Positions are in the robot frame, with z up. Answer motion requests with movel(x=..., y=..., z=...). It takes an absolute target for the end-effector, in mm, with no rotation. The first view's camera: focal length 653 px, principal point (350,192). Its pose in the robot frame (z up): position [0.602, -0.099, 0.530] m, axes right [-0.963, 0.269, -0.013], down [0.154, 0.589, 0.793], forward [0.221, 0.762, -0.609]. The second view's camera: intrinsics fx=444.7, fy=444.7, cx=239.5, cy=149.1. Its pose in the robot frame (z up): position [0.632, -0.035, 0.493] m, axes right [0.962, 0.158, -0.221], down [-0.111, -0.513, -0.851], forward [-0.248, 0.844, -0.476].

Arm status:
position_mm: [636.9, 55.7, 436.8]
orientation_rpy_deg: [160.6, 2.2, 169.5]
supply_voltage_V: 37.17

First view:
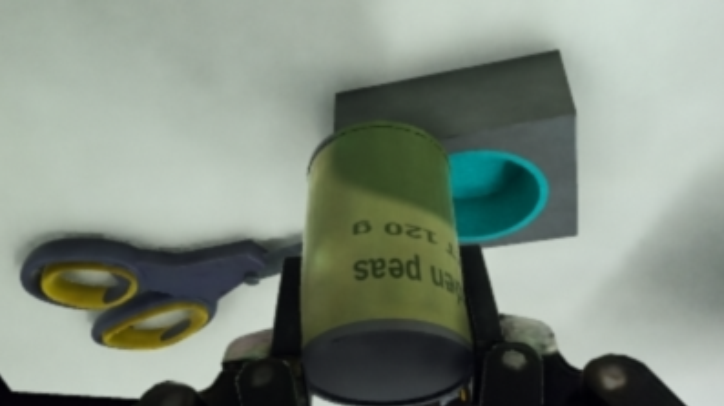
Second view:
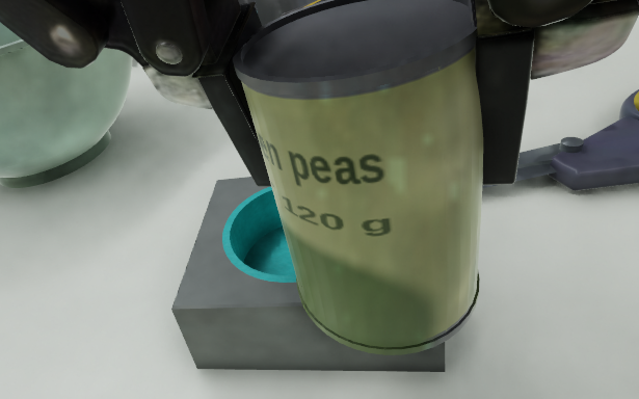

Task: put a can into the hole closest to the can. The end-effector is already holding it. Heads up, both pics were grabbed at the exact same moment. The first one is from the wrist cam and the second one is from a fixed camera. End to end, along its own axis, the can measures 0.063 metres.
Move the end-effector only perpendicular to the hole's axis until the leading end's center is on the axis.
movel(x=612.3, y=85.6, z=436.8)
